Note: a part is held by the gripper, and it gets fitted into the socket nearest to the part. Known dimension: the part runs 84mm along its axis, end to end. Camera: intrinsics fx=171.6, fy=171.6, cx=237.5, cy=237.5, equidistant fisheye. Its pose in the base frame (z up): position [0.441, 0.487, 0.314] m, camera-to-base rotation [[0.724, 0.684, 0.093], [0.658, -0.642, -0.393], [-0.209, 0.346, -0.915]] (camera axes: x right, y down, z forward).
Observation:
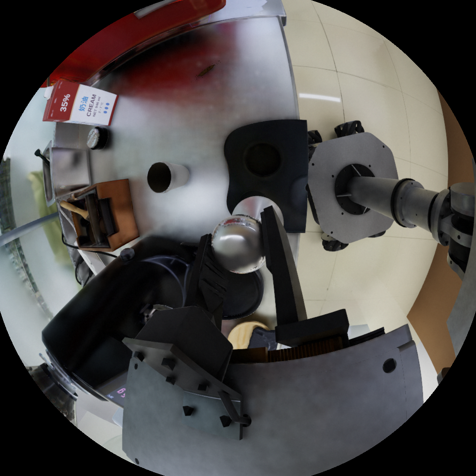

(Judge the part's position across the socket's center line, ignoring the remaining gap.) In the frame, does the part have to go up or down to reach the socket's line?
It has to go down in the frame.
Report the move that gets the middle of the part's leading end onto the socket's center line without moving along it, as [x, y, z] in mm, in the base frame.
[-8.4, -17.8, 0.0]
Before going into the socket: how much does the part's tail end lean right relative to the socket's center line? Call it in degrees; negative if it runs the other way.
-3.5
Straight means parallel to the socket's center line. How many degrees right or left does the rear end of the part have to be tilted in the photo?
3.5° right.
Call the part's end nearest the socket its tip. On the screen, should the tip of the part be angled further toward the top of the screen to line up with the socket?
Yes
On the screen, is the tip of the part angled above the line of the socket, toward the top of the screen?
No
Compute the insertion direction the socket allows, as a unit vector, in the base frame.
[0.00, 0.00, -1.00]
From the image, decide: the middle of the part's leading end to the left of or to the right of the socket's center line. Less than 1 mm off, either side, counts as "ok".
right
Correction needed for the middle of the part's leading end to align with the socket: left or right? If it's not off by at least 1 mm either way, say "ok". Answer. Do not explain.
left
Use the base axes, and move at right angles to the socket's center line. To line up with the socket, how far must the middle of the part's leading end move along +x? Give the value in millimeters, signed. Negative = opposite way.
-8.4
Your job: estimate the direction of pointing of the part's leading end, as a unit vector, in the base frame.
[0.07, 0.01, -1.00]
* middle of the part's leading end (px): [257, 222]
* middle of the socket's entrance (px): [254, 207]
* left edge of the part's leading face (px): [232, 220]
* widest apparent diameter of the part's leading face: 52 px
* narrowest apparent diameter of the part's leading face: 50 px
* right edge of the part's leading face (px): [283, 224]
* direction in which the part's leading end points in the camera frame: [0.27, -0.30, 0.91]
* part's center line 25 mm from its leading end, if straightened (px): [254, 228]
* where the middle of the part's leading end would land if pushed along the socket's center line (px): [264, 204]
